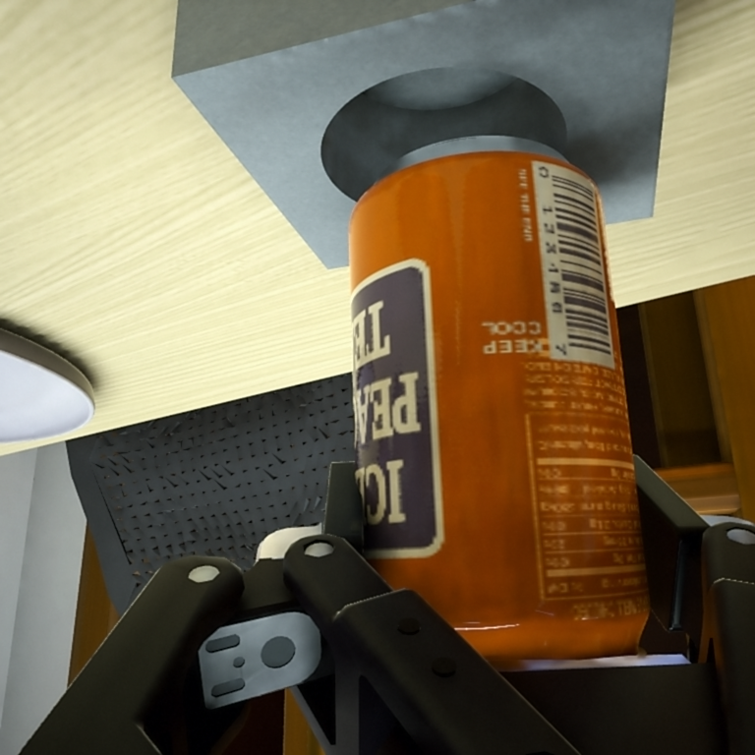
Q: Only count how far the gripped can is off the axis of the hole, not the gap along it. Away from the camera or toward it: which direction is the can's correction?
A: Away from the camera.
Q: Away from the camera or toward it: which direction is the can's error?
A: Toward the camera.
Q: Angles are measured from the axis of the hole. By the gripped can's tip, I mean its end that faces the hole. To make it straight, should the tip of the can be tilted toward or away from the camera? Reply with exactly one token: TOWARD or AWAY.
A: AWAY
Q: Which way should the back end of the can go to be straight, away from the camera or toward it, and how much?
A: Toward the camera, 5.4 degrees.
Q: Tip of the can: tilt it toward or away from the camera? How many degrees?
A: Away, 5.4°
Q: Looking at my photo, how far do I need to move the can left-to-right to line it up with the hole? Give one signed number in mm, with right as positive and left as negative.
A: -6.2 mm
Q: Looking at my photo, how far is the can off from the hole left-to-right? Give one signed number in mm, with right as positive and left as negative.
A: +6.2 mm
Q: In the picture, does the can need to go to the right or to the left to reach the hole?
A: It needs to go to the left.
